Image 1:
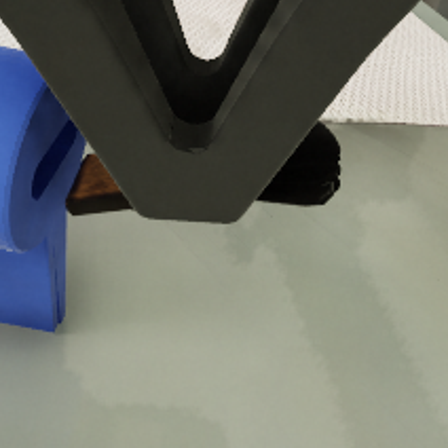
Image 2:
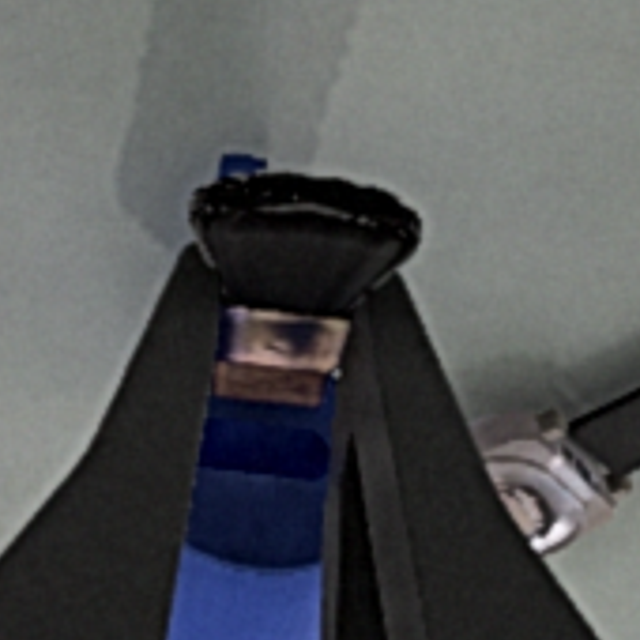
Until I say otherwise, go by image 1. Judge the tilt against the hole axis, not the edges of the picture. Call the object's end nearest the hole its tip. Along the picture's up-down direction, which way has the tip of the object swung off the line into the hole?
Downward
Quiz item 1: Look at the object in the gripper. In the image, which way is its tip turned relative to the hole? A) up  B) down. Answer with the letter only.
B
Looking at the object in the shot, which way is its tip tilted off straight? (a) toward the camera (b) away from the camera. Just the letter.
b
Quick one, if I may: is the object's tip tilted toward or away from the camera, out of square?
Away
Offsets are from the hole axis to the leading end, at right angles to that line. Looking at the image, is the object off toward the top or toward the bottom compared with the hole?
It's off toward the bottom of the image.
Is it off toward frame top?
No
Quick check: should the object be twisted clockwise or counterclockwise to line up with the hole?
counterclockwise
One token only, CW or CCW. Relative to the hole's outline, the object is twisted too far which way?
CW
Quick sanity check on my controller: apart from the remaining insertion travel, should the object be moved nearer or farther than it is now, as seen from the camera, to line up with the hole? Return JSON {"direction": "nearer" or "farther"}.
{"direction": "nearer"}
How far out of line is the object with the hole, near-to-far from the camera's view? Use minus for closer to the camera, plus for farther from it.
+3.0 mm
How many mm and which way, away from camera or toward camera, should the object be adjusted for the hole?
3.0 mm toward the camera.
